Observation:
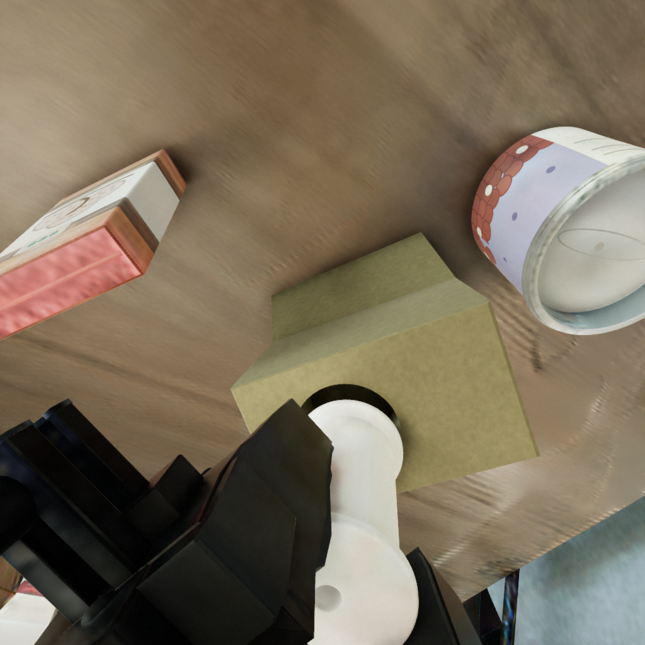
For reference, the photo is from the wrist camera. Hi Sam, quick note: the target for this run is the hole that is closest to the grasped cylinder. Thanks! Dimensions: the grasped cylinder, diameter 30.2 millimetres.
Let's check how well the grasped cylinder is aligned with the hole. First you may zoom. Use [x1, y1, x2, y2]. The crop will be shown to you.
[220, 275, 590, 645]
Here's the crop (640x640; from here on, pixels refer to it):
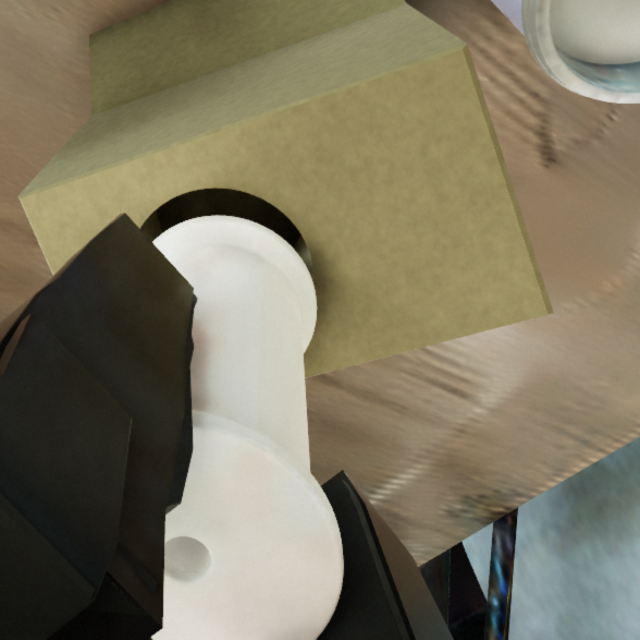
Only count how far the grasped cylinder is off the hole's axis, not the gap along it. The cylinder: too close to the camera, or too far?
Too far
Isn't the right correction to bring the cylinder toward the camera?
Yes
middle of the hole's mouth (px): (219, 275)
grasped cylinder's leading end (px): (222, 301)
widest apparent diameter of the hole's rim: 186 px
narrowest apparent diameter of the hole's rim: 168 px
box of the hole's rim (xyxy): [128, 188, 313, 358]
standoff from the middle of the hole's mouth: 3.2 mm
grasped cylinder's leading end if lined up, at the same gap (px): (218, 285)
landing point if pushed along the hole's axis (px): (223, 291)
